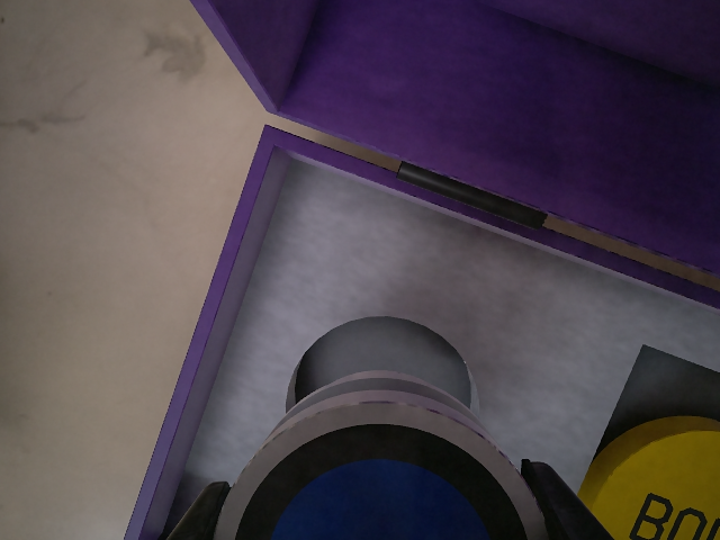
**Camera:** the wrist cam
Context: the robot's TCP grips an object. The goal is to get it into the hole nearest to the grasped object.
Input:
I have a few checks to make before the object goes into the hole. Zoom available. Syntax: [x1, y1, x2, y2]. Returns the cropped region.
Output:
[200, 160, 580, 540]
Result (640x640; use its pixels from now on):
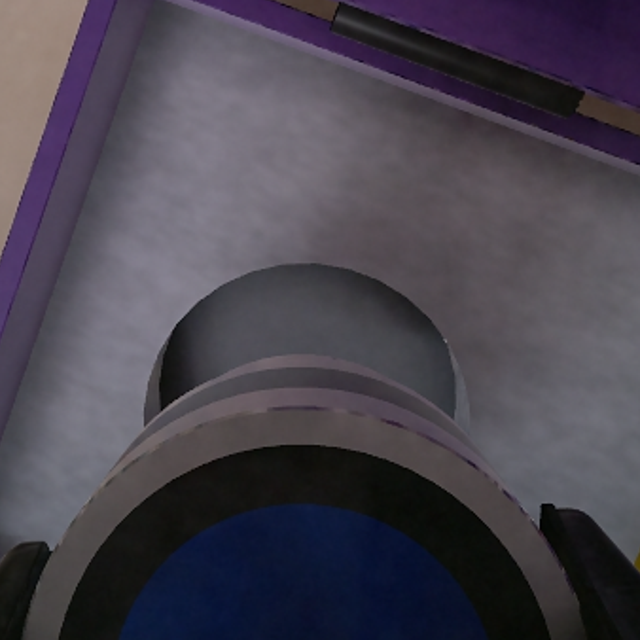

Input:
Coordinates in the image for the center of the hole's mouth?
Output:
(305, 424)

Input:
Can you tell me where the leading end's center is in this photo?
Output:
(303, 523)

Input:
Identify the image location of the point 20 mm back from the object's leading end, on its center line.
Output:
(303, 581)

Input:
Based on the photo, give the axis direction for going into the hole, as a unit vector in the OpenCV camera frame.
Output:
[0.05, -0.09, 0.99]

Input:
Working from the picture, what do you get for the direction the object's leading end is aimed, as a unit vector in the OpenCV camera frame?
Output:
[0.04, 0.03, 1.00]

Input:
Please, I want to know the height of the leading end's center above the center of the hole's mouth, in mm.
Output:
27

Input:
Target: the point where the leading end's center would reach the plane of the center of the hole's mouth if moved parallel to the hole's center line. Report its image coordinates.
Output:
(305, 449)

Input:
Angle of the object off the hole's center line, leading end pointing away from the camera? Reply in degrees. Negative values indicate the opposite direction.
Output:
+7

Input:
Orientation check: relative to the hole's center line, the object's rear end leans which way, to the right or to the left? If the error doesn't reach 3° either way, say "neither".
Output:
neither

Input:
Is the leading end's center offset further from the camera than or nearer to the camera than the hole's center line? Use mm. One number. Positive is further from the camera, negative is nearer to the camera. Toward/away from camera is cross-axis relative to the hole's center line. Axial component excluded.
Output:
+4

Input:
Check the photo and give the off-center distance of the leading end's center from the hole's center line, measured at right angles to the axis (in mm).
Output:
4
